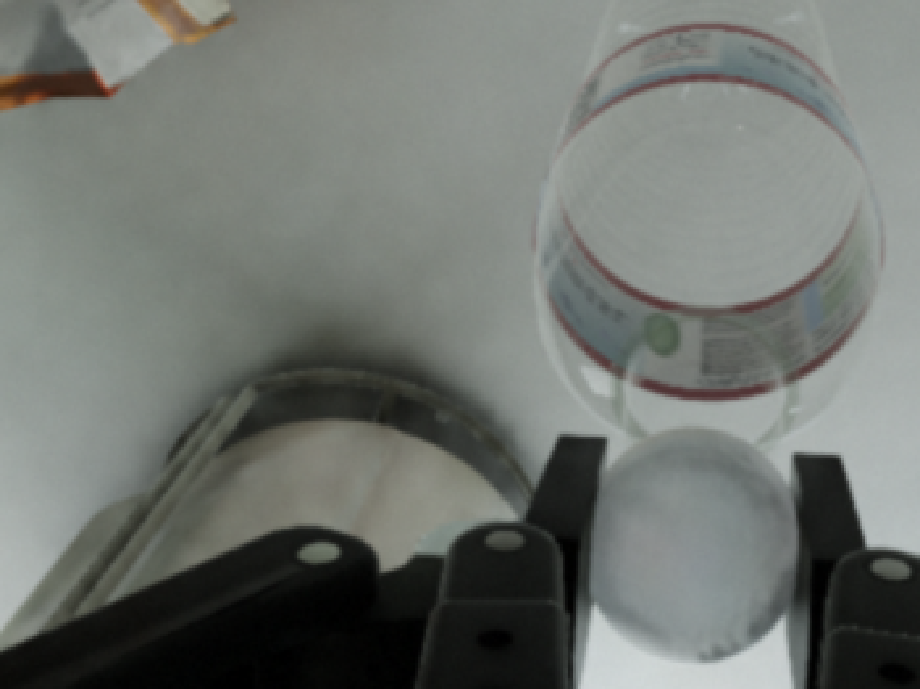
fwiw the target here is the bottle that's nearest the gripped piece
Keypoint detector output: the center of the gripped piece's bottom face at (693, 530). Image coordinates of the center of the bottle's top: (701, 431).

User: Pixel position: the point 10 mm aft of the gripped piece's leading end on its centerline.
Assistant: (691, 556)
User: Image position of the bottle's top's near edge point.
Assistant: (706, 359)
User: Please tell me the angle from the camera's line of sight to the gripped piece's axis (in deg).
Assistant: 18 degrees
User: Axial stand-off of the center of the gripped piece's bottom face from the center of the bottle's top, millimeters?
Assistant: 8 mm
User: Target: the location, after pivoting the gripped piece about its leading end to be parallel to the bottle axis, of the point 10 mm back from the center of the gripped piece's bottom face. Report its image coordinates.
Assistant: (689, 581)
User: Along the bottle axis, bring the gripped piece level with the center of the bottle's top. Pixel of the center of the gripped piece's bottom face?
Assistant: (695, 491)
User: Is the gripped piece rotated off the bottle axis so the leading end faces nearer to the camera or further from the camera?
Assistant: further
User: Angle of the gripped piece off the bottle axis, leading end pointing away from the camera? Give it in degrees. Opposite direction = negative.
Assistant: 20
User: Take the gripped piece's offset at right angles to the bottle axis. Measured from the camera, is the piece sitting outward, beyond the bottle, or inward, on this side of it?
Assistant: Outward
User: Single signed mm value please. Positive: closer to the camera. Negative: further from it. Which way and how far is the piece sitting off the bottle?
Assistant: -10
